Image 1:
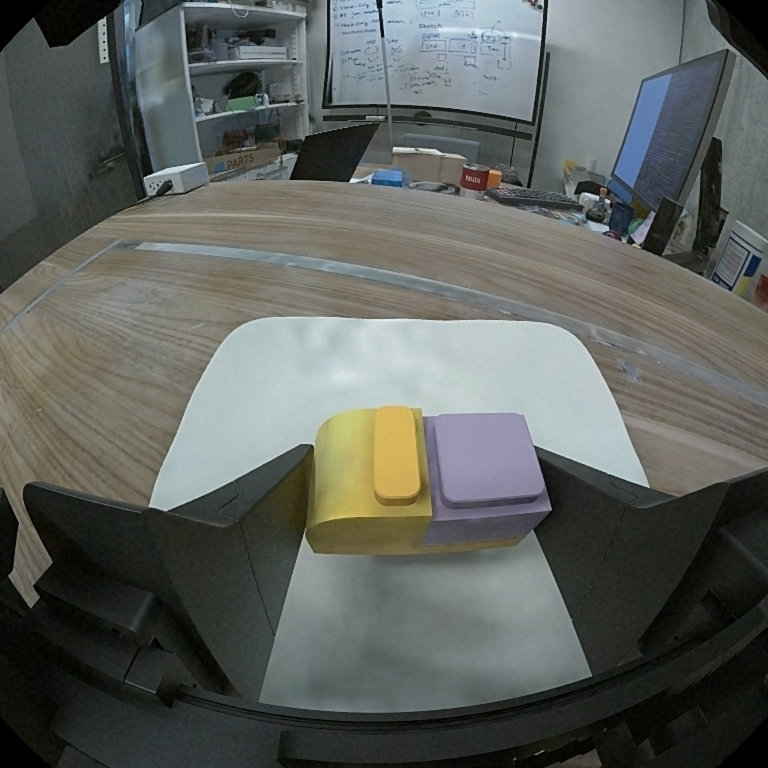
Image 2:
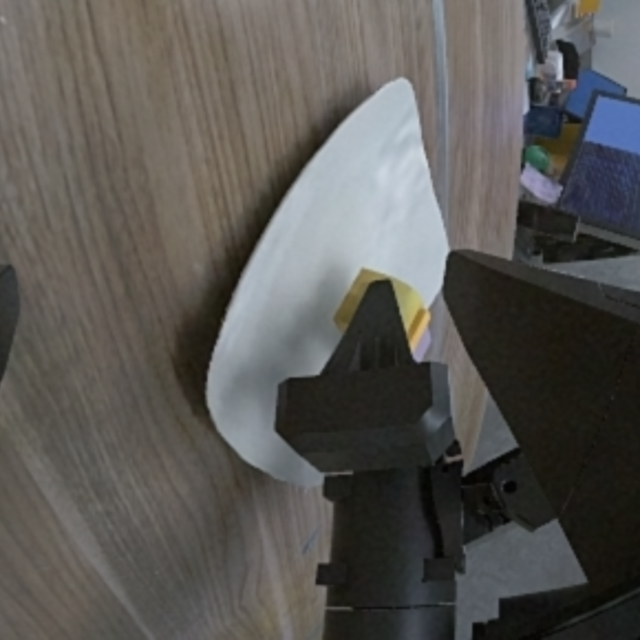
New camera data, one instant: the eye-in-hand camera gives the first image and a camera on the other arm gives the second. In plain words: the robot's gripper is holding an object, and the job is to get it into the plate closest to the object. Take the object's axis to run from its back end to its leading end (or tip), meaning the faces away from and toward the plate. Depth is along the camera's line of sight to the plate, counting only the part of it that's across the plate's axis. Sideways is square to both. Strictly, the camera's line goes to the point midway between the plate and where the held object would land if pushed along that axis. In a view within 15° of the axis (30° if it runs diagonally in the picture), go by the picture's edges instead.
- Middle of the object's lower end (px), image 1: (415, 508)
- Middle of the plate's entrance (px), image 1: (414, 498)
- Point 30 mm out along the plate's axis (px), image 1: (422, 455)
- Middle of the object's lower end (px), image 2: (361, 320)
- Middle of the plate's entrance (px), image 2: (352, 302)
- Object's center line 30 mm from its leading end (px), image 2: (409, 336)
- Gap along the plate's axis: 10 mm
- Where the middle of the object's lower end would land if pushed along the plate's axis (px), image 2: (345, 314)
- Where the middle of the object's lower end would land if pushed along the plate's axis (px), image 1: (412, 519)
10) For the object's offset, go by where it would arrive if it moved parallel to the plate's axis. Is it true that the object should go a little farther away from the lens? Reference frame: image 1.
Yes
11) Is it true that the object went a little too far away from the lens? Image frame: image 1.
No
